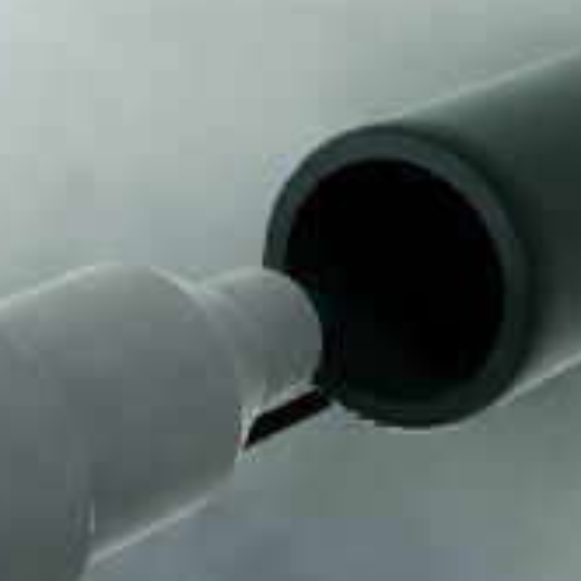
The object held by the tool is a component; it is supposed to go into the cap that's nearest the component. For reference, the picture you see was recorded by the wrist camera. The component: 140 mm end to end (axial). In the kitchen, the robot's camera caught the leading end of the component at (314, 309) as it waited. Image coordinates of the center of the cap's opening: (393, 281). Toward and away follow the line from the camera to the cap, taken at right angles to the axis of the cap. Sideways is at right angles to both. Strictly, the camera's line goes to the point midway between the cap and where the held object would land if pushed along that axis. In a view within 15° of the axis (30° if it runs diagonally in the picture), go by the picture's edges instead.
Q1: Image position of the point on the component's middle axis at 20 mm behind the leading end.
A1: (86, 412)

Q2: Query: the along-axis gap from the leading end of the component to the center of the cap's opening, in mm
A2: 2.2 mm

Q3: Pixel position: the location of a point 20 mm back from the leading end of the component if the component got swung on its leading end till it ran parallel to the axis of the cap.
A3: (106, 402)

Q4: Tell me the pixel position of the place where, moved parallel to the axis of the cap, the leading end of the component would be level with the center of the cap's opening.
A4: (334, 300)

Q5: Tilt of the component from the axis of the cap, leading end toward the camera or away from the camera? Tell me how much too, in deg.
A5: toward, 4 degrees

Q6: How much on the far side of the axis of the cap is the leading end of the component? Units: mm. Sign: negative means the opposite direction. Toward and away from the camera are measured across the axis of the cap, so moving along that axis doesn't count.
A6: 4.1

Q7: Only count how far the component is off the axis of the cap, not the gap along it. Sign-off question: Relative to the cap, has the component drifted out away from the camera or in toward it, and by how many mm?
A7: Out away from the camera, 4.1 mm
